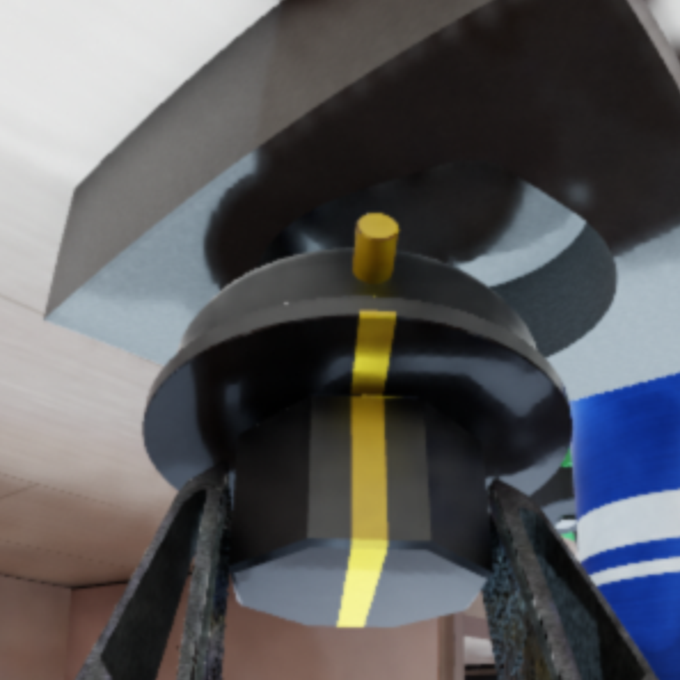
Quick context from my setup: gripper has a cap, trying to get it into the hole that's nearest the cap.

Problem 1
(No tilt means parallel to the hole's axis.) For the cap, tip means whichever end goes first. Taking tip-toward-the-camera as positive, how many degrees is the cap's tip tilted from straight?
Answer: -10 degrees
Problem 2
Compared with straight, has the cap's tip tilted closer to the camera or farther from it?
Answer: Farther from the camera.
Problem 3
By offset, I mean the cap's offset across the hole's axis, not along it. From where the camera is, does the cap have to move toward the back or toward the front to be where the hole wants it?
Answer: back
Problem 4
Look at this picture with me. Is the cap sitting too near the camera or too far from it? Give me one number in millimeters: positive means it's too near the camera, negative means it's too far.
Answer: +9.9 mm
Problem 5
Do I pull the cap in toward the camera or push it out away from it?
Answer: Push it out away from the camera, 9.9 mm.
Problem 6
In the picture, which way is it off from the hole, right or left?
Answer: left
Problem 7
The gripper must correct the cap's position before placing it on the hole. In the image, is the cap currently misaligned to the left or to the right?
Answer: To the left
